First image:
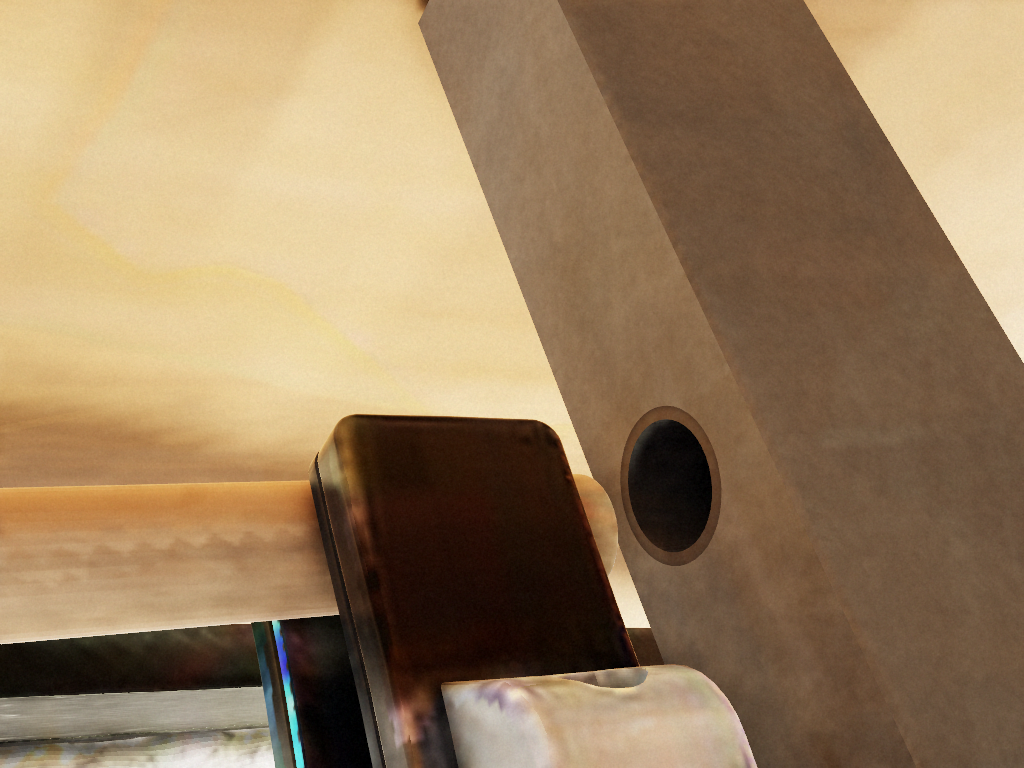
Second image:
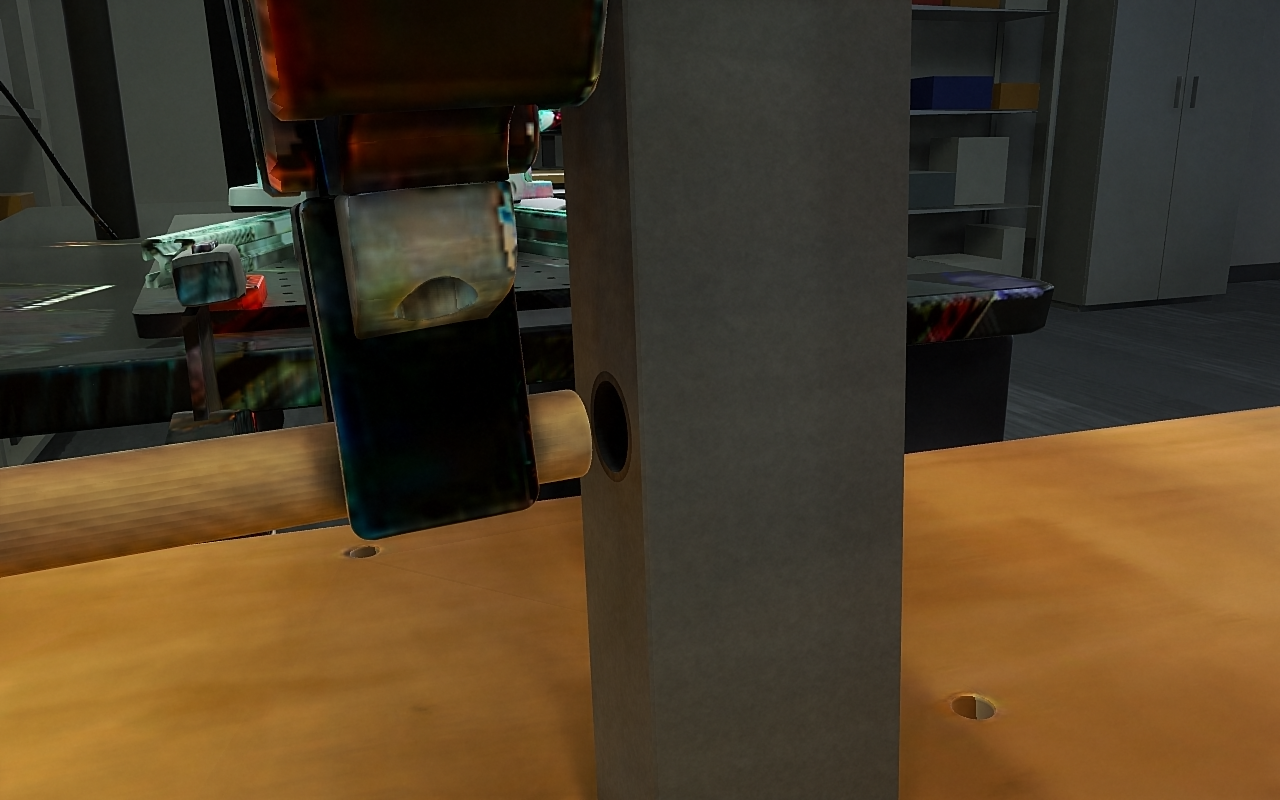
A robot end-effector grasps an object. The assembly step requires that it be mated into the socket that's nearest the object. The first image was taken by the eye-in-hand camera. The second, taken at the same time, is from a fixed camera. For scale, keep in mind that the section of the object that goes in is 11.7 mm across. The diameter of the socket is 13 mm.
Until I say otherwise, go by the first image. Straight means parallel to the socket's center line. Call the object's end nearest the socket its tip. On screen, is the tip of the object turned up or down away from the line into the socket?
down

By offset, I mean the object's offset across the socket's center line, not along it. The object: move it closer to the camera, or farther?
Closer

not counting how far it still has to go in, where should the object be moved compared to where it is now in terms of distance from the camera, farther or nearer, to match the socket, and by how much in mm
nearer, 5 mm

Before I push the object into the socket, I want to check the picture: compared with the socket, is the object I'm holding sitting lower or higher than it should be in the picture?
lower
